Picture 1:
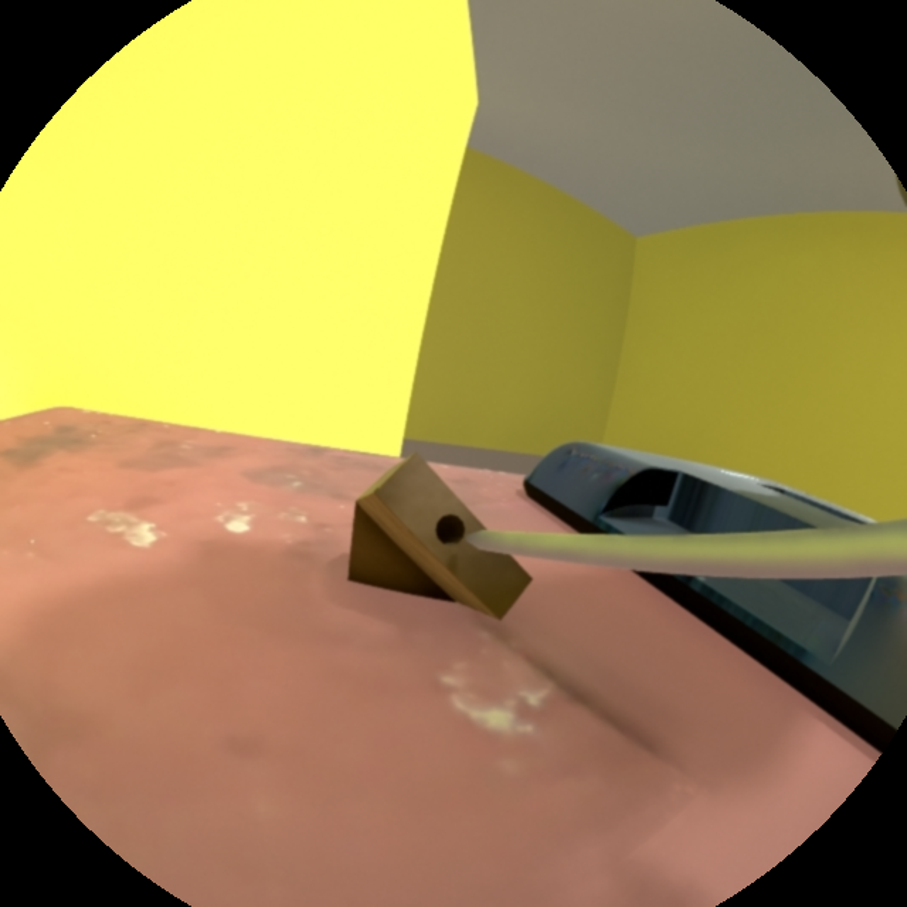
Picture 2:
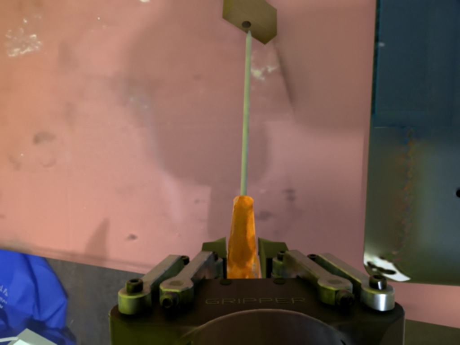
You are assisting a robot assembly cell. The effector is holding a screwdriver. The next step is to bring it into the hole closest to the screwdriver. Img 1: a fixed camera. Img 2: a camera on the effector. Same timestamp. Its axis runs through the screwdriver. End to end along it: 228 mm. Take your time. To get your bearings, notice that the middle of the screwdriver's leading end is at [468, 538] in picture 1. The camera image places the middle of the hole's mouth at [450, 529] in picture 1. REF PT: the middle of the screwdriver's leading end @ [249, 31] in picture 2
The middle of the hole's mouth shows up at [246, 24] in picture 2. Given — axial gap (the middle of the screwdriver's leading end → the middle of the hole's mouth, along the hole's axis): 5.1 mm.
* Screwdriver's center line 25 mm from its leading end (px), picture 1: [535, 545]
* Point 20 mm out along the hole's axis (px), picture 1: [492, 530]
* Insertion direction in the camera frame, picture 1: [-0.39, 0.19, 0.90]
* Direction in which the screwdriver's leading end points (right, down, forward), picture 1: [-0.39, 0.16, 0.91]
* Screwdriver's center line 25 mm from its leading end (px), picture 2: [248, 56]
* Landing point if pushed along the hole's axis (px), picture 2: [249, 26]
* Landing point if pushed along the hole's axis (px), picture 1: [459, 537]
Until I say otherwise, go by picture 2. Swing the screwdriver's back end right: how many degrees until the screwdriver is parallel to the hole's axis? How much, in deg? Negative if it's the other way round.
0
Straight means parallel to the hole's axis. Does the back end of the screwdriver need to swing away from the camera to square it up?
No
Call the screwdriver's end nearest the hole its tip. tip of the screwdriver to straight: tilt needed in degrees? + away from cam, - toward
+2°
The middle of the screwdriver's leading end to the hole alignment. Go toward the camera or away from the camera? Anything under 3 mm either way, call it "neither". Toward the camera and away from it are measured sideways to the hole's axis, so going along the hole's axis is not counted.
neither
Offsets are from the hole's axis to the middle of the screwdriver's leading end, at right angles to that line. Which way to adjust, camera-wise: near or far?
Near.
